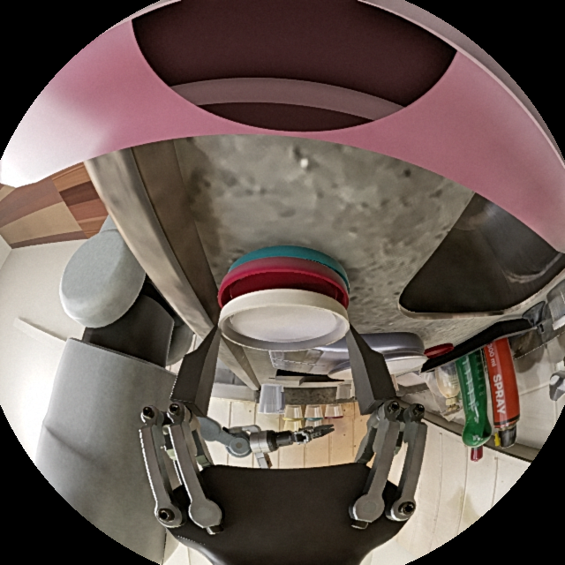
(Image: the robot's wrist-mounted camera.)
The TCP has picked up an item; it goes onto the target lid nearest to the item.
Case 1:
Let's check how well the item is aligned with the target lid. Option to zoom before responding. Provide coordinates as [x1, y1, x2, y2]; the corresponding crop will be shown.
[150, 160, 410, 420]
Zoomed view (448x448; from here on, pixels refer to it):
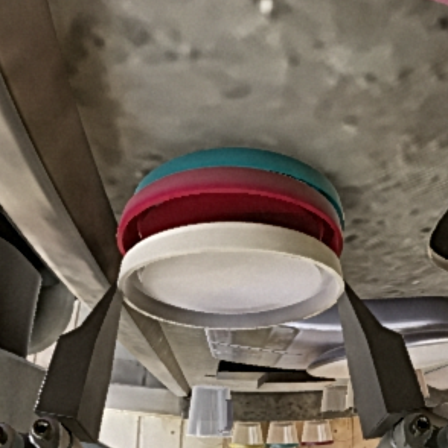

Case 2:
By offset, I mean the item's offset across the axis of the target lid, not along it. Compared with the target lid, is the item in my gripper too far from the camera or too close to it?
It's too far from the camera.

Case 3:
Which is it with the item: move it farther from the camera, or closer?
Move it closer to the camera, 7.6 mm.

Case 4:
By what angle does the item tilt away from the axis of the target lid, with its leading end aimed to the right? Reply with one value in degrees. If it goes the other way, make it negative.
-1.5

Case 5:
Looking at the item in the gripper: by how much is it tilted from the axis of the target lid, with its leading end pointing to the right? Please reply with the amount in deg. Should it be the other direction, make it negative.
-1.5

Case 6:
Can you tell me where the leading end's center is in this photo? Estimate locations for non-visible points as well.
[231, 278]

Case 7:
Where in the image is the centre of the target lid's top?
[229, 256]

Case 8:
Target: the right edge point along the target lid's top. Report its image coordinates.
[340, 258]

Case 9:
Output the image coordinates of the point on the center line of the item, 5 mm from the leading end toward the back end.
[231, 290]

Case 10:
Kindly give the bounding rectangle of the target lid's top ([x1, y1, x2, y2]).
[117, 188, 343, 295]

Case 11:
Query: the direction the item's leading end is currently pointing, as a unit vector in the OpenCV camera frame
[0.00, -0.83, 0.56]

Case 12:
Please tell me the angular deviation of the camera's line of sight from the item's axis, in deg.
66.7

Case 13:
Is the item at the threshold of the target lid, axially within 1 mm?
no

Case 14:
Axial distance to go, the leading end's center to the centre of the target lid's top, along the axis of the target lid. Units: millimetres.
5.4 mm

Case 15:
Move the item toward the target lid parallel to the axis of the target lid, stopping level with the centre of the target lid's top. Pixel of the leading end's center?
[231, 265]
